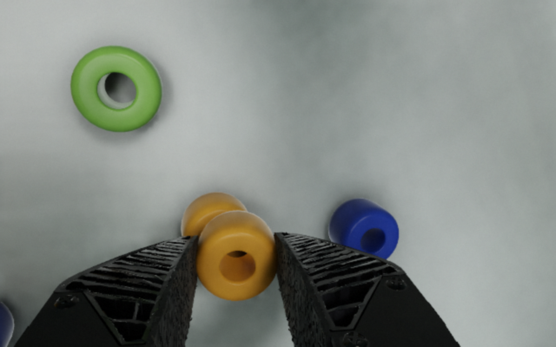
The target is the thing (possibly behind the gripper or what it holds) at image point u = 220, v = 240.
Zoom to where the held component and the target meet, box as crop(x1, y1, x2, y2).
crop(100, 120, 290, 310)
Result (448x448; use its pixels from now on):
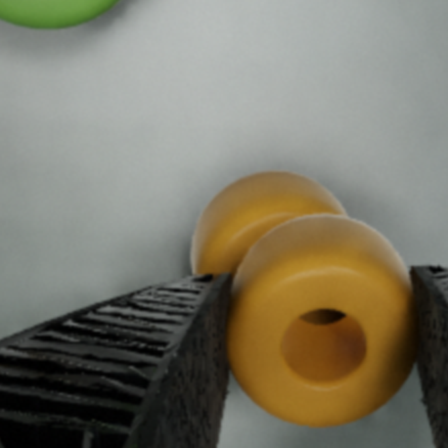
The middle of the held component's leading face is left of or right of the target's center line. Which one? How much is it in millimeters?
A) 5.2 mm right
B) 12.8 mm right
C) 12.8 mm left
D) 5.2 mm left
A
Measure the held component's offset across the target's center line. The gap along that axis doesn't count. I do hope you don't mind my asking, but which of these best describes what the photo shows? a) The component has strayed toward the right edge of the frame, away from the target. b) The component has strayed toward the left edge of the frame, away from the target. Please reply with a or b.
a
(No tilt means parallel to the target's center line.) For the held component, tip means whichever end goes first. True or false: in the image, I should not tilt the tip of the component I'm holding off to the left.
False
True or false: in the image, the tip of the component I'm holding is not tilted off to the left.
True
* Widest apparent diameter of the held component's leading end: 168 px
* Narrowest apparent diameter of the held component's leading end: 152 px
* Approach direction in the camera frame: [-0.27, -0.28, 0.92]
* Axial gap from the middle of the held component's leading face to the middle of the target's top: 3.2 mm
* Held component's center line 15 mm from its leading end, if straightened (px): x=340, y=335
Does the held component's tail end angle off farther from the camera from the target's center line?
No
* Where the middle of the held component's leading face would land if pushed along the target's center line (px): x=318, y=281
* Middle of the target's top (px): x=284, y=284
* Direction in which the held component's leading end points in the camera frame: [-0.12, -0.26, 0.96]
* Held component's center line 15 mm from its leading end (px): x=323, y=334
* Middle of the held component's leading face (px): x=322, y=289
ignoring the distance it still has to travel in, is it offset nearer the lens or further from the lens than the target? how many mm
further from the lens, 1.7 mm
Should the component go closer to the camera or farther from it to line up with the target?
Closer
